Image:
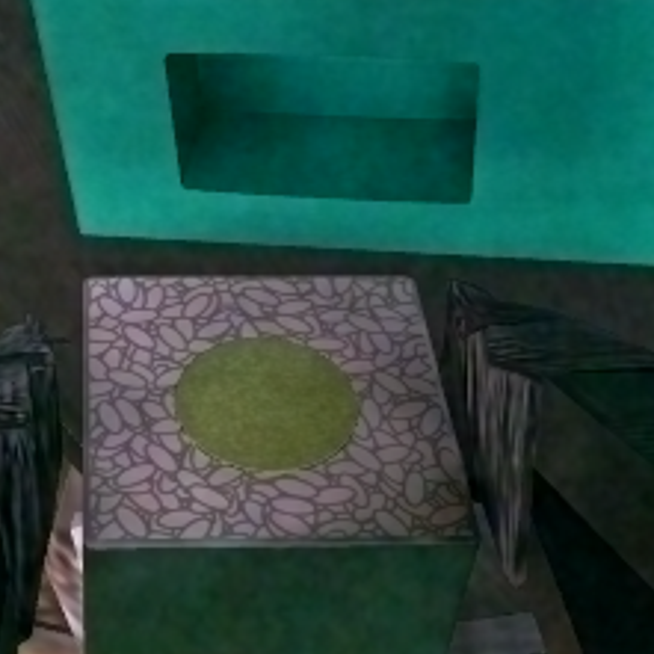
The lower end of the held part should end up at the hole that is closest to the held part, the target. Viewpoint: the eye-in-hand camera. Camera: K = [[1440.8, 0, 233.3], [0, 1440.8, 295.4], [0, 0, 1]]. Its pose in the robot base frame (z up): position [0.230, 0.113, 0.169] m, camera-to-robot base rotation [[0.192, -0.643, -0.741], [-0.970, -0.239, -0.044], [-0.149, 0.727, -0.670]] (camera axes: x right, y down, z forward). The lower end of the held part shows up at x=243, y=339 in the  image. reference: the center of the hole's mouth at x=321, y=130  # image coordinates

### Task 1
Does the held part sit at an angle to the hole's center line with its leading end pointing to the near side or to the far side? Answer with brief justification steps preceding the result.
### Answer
If it were straight, the held part would be seen about 50° from end-on
It's seen about 45° from end-on
Its back end leans 50 - 45 = 5° to the near side, so its leading end points to the far side
=> far side
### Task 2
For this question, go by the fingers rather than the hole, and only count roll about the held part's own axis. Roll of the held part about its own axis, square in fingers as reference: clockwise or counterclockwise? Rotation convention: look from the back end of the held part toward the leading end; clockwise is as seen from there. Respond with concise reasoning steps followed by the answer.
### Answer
Across its leading end, its midline runs from x=82, y=340 to x=401, y=338
Square in the fingers, that would run from x=83, y=350 to x=403, y=328
So it's rolled about 5° clockwise
=> clockwise
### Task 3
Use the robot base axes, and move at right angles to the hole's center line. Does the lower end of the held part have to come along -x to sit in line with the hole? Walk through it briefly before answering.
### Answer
Move right ≈ 4.8 mm, along [0.09, -1.00, 0.00]
Move to the far side ≈ -3.1 mm, along [-1.00, -0.09, 0.00]
x: 4.8 × 0.09 + -3.1 × -1.0 = 3.5 mm
=> no
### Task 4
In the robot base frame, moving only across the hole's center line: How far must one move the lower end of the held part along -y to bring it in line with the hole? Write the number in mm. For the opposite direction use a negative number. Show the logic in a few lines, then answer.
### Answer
Move right ≈ 4.8 mm, along [0.09, -1.00, 0.00]
Move to the far side ≈ -3.1 mm, along [-1.00, -0.09, 0.00]
y: 4.8 × -1.0 + -3.1 × -0.09 = -4.5 mm
=> +4.5
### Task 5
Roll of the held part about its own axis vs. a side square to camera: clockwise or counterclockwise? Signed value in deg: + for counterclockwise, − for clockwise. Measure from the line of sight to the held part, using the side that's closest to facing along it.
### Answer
-8
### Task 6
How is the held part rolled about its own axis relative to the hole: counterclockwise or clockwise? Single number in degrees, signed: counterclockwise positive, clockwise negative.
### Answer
-8
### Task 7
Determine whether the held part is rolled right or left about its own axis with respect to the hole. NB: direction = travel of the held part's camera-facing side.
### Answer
right
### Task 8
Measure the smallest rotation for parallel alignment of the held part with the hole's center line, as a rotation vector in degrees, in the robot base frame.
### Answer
[-12, -6, 0]
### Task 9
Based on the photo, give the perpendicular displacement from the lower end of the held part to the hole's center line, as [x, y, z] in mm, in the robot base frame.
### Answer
[3.5, -4.5, 0.0]
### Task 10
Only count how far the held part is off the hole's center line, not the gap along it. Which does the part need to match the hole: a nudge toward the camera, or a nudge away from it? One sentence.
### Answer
It needs a nudge toward the camera.
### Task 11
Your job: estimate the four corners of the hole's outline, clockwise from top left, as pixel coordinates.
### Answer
x=162, y=50, x=480, y=61, x=471, y=205, x=182, y=191
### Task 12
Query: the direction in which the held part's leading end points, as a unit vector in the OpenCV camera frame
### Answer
[-0.07, -0.69, 0.72]
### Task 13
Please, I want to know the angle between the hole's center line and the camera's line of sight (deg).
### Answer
41
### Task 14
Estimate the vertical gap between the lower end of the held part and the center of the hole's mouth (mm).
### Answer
34.6
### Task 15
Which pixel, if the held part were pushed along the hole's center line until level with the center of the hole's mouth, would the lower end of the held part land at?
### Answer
x=282, y=141
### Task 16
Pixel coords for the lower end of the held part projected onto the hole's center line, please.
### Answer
x=288, y=329
